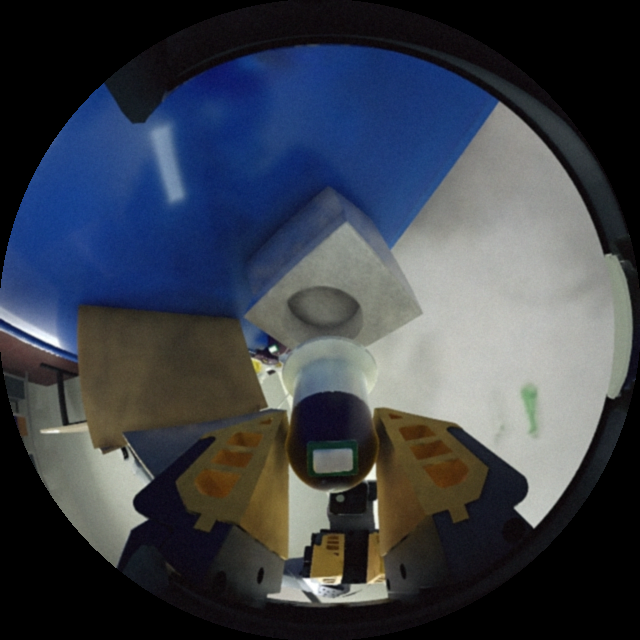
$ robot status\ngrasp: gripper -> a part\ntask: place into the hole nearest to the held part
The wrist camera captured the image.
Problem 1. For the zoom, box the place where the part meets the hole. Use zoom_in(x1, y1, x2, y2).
zoom_in(170, 250, 510, 590)
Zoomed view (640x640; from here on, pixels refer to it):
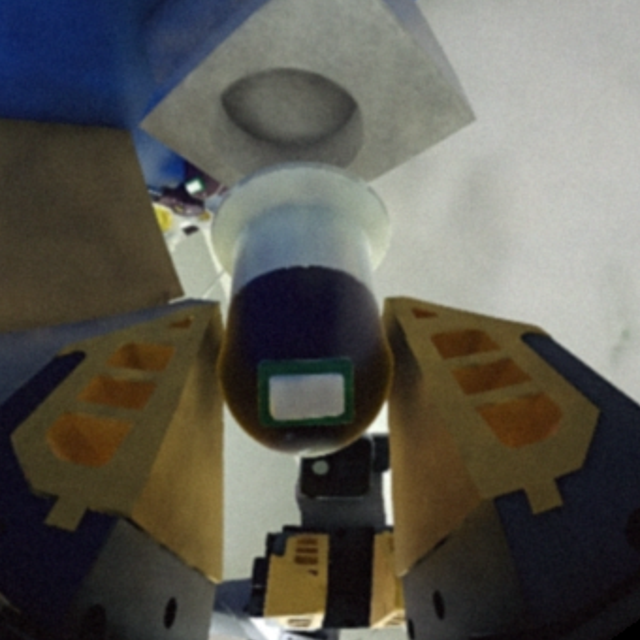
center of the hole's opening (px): x=286, y=134
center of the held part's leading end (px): x=300, y=237
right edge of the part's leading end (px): x=388, y=238
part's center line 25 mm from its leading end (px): x=303, y=307
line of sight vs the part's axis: 40 degrees
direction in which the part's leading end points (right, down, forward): [0.01, -0.43, 0.90]
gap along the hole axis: 34 mm
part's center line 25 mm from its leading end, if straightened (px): x=297, y=322
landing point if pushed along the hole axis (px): x=303, y=151
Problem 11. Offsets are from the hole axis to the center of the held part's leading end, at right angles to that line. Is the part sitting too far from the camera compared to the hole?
Yes
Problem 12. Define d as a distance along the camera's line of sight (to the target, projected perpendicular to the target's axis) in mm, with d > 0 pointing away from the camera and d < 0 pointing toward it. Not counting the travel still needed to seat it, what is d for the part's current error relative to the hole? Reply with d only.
7
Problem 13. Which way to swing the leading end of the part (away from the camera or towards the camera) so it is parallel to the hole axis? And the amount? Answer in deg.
16 degrees towards
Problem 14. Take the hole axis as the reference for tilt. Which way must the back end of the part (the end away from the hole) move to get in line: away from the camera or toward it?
Away from the camera
